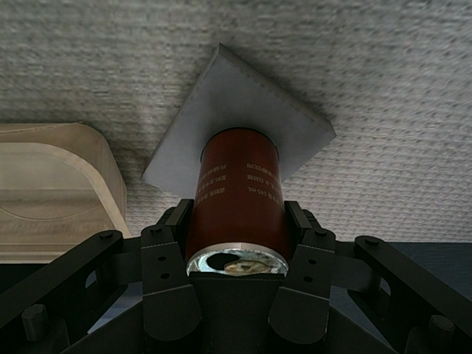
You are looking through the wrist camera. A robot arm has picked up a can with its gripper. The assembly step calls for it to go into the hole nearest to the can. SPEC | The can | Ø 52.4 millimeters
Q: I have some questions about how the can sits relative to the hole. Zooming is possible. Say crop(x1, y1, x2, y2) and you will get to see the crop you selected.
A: crop(80, 40, 320, 280)
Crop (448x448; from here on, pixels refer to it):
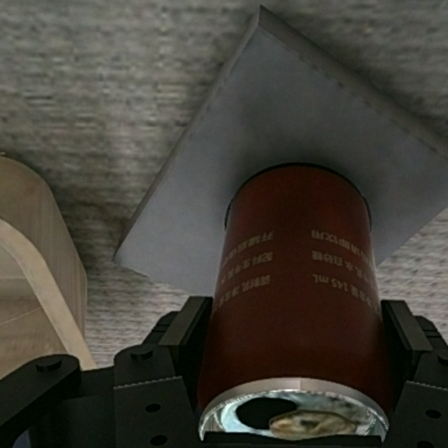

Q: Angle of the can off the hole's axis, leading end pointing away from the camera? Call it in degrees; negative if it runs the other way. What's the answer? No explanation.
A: 1

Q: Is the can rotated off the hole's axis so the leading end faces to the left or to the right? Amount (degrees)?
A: 1° right

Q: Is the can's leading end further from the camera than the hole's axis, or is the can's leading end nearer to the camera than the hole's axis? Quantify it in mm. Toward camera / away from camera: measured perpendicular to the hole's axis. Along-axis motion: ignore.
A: 6 mm nearer

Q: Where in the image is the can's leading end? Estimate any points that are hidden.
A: [298, 219]

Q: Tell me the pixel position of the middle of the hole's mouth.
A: [298, 228]

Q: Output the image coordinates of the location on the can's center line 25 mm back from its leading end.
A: [297, 265]

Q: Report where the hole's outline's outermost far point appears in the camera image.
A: [299, 278]

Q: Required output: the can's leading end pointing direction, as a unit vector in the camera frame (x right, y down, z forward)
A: [0.02, -0.69, 0.72]

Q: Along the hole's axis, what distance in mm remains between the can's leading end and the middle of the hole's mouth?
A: 1 mm

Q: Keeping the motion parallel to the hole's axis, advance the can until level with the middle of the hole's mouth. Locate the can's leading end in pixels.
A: [298, 217]

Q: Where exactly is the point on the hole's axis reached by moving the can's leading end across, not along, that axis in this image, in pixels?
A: [298, 230]

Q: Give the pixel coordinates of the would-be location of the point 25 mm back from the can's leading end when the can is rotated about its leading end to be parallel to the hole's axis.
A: [299, 266]
